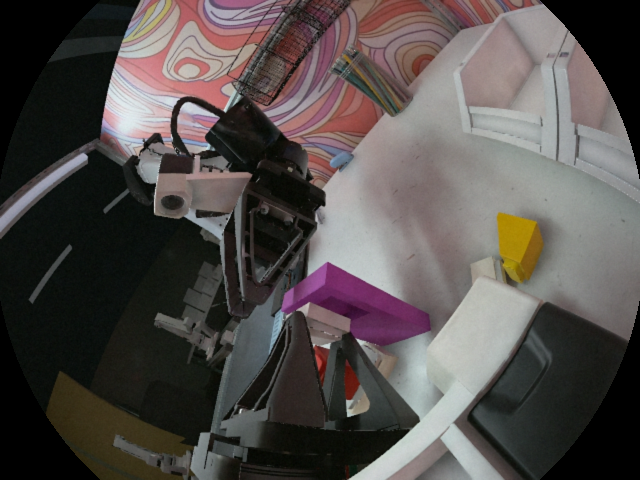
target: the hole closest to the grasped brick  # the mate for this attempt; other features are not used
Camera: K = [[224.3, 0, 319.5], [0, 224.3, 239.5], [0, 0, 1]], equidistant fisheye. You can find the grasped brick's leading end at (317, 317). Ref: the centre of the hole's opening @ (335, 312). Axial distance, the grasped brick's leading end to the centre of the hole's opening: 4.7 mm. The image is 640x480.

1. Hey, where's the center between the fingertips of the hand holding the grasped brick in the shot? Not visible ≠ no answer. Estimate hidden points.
(319, 324)
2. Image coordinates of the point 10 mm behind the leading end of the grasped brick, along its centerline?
(315, 331)
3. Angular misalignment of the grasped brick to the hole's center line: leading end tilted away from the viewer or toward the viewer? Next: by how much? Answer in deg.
0 degrees
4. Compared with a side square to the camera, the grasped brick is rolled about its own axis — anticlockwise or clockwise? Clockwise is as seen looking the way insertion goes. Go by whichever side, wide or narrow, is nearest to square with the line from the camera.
clockwise
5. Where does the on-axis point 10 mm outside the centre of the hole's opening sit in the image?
(334, 326)
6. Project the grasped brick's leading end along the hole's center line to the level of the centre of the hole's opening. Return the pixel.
(318, 311)
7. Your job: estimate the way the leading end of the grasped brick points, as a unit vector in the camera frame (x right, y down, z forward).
[0.14, -0.71, 0.69]
